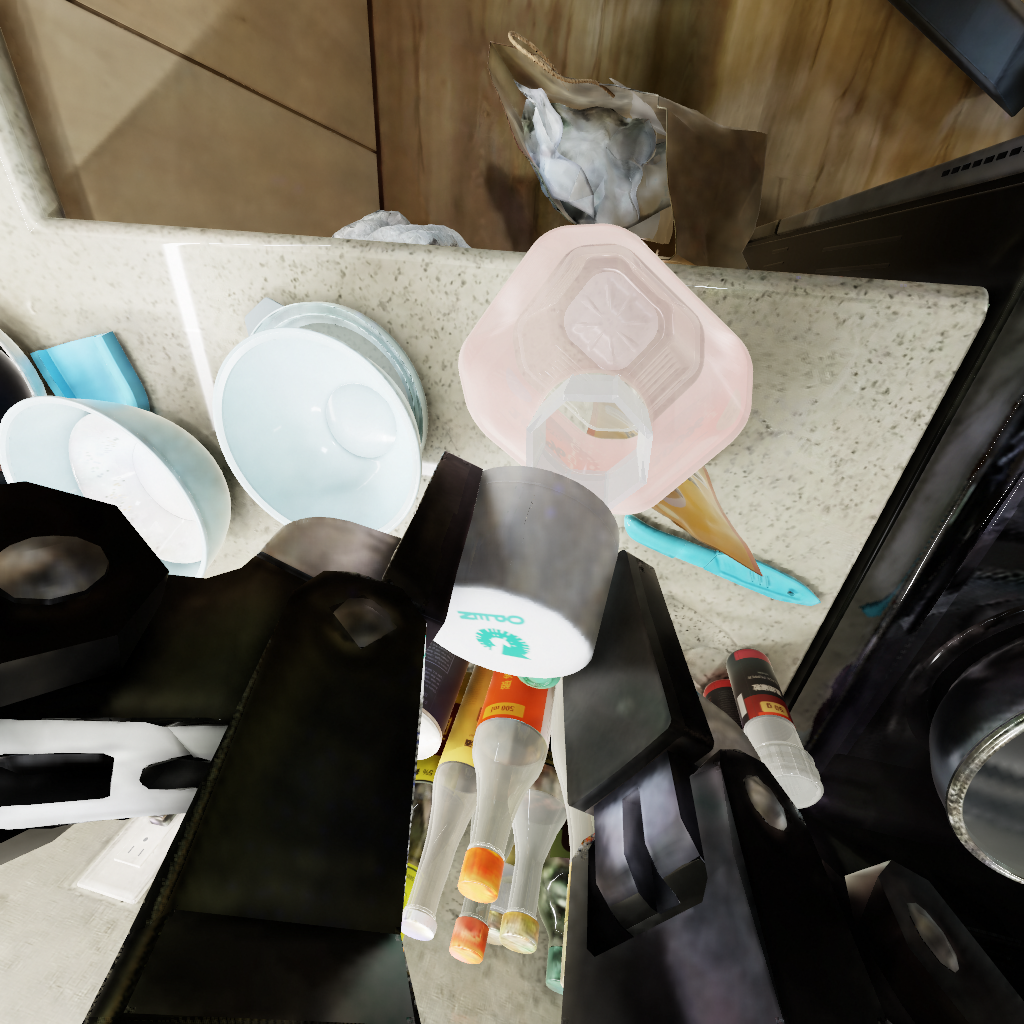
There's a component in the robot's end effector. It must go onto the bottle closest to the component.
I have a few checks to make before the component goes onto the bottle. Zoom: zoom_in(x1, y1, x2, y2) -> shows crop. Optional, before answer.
zoom_in(350, 320, 730, 700)
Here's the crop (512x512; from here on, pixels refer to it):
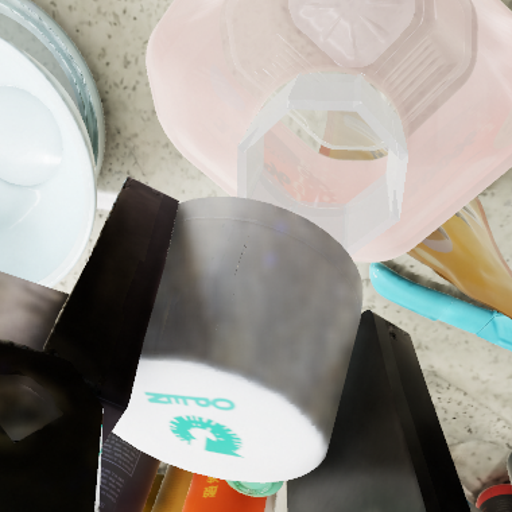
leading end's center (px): (246, 281)
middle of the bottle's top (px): (318, 183)
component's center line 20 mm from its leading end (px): (210, 405)
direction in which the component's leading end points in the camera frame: [0.25, -0.73, 0.64]
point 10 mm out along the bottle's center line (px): (313, 208)
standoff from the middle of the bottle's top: 15.2 mm
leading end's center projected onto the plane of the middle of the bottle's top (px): (261, 235)
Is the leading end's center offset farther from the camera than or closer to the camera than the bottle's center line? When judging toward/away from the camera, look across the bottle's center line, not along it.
farther
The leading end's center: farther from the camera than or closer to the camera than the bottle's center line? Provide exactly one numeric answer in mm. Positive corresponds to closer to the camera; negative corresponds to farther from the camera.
-11.2
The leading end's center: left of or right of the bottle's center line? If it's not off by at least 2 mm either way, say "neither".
left
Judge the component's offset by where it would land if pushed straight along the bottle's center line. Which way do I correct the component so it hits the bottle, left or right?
right
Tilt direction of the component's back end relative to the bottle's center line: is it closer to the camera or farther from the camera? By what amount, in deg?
farther, 20°
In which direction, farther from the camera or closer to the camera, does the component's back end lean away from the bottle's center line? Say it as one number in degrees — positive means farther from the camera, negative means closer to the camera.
20
